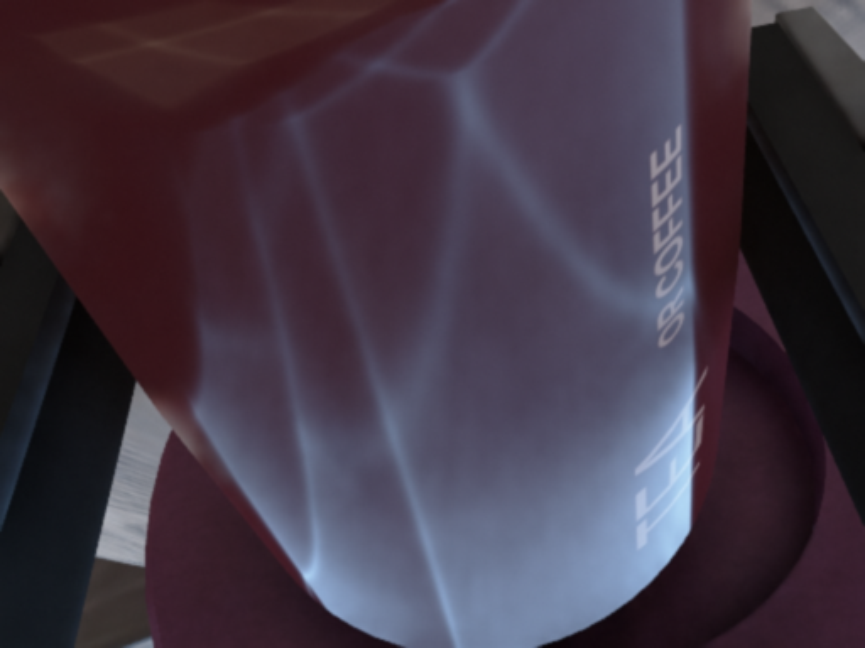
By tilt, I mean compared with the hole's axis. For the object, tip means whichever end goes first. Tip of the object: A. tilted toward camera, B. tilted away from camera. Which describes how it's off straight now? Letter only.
B

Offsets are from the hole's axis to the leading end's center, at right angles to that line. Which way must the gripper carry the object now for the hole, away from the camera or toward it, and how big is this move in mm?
Away from the camera, 0.8 mm.

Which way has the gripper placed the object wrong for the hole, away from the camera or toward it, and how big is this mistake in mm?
Toward the camera, 0.8 mm.

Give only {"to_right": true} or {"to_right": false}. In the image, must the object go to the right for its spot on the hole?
{"to_right": true}
